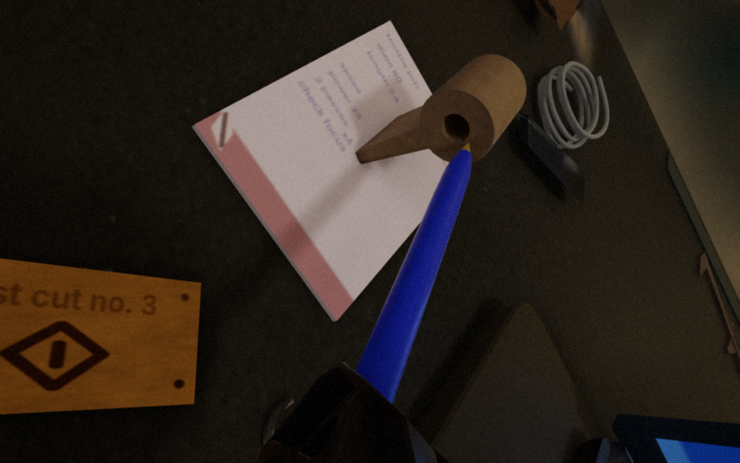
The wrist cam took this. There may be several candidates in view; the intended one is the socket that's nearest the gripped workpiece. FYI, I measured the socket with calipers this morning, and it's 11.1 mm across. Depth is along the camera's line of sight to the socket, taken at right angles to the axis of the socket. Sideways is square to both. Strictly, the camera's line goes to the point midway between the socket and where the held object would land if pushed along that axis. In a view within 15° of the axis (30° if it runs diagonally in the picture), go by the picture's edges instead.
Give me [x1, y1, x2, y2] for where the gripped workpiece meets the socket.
[410, 100, 520, 210]
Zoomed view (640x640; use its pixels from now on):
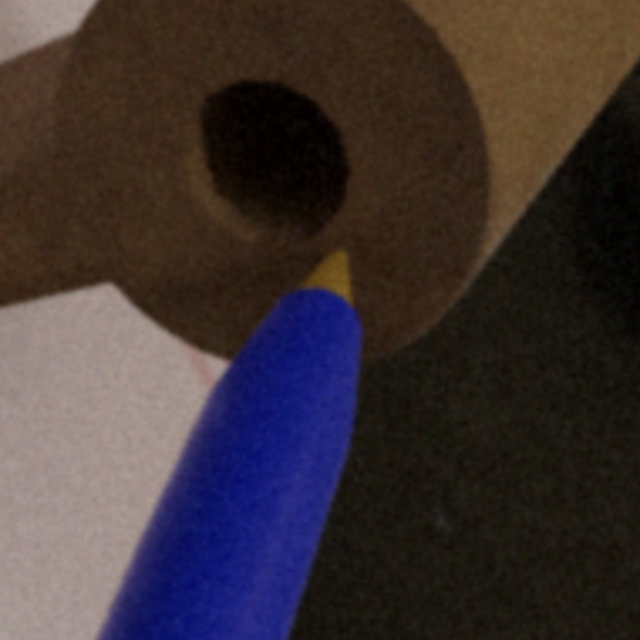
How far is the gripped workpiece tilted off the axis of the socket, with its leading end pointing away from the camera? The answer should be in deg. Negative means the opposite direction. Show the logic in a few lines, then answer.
Leading end at (339, 256)
30 mm back along its center line: (250, 484)
If it were straight, that would be at (152, 480)
The difference has a component of 56.2 px towards the camera
At about 14.71 px/mm, that's 56.2 / 14.71 = 3.8 mm
Its rear end leans asin(3.8 / 30) = 7° that way, so its leading end points away from the camera
Answer: 7
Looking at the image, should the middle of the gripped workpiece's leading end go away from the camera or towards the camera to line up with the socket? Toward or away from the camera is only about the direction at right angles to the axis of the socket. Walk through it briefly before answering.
Leading end at (339, 256), socket at (264, 164)
Gap along the axis ≈ 0.5 mm
Pushed straight in, it lands at (342, 253)
Its miss has a component of 15.9 px away from the camera
Scale that way ≈ 14.02 px/mm
Offset = 15.9 / 14.02 = 1.1 mm
Answer: towards
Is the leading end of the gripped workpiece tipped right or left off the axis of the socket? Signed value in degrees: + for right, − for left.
-8
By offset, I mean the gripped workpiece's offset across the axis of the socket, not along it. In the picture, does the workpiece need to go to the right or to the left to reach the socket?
It needs to go to the left.
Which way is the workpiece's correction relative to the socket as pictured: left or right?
Left
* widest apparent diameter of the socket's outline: 177 px
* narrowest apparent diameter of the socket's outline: 153 px
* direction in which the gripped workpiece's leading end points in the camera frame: [0.31, -0.55, 0.77]
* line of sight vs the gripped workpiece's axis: 26 degrees
